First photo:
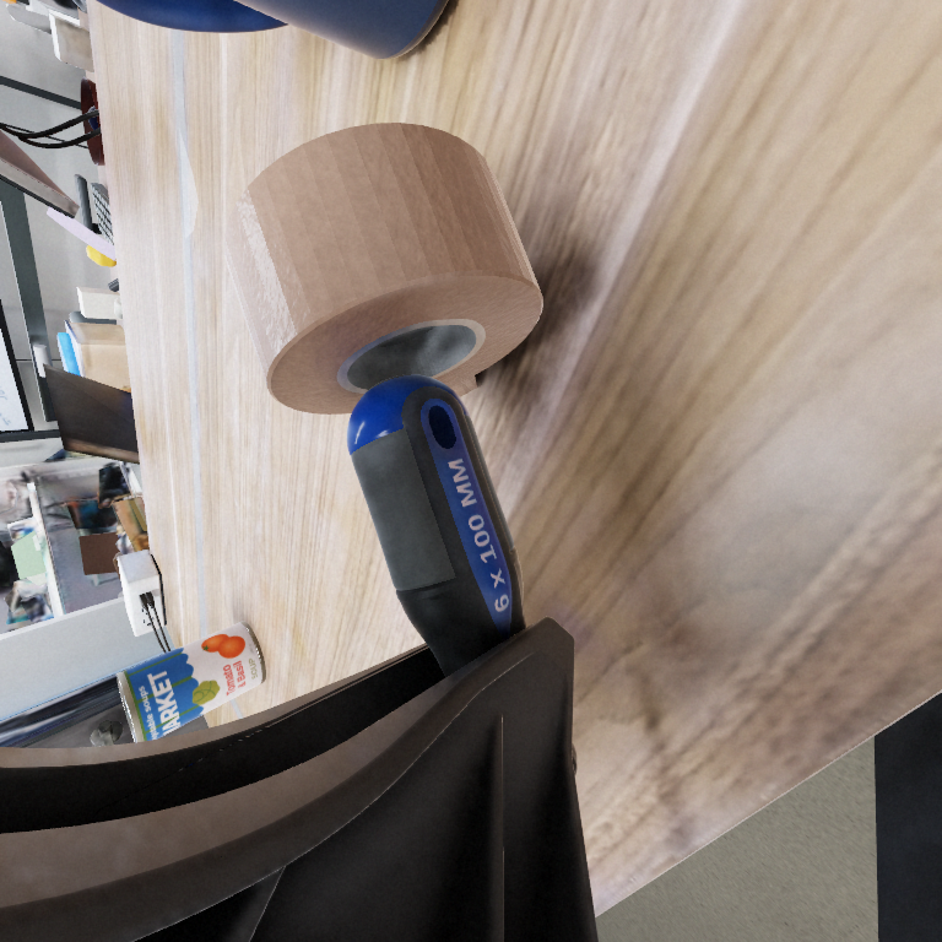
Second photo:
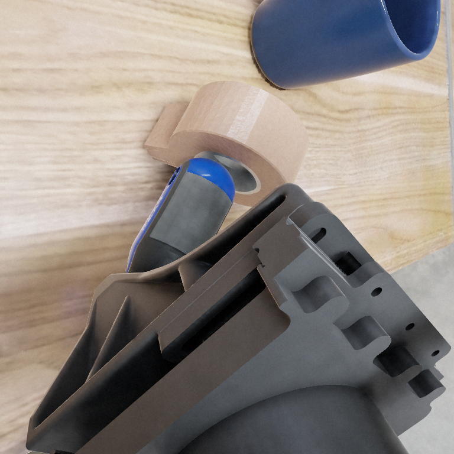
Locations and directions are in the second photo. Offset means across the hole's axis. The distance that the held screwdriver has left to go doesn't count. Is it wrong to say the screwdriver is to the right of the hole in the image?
Yes
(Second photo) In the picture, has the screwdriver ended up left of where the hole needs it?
Yes
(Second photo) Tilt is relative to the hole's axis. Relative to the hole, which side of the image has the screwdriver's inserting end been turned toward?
Right
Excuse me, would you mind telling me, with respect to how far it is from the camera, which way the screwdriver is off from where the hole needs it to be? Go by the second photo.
Too near the camera
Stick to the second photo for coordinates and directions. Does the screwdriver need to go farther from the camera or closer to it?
Farther from the camera, by 5.8 mm.
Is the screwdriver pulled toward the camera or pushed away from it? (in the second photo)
pulled
